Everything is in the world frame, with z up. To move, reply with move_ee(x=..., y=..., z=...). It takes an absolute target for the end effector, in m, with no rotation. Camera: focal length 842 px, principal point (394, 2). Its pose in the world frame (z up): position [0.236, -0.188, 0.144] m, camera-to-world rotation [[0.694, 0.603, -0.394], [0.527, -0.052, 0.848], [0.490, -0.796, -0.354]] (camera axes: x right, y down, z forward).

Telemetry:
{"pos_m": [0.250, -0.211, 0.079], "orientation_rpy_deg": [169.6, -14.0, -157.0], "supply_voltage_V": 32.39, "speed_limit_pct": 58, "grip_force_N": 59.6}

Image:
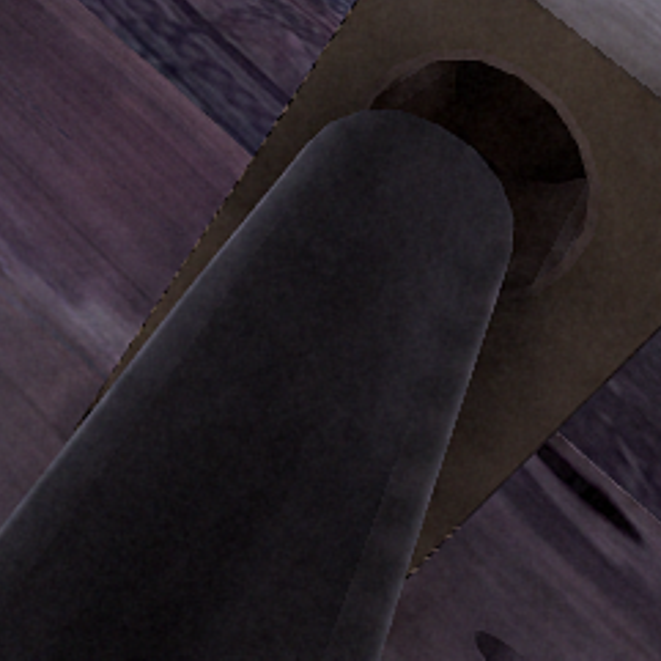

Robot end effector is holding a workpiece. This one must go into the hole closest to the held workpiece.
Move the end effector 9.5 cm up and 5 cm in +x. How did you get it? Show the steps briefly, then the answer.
Now at [0.250, -0.211, 0.079]
Move by [0.050, 0.000, 0.095]
x: 0.250 + 0.050 = 0.300
y: -0.211 + 0.000 = -0.211
z: 0.079 + 0.095 = 0.174
Answer: move_ee(x=0.300, y=-0.211, z=0.174)
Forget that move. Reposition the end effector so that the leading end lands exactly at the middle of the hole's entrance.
move_ee(x=0.252, y=-0.205, z=0.084)
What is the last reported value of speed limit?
58%
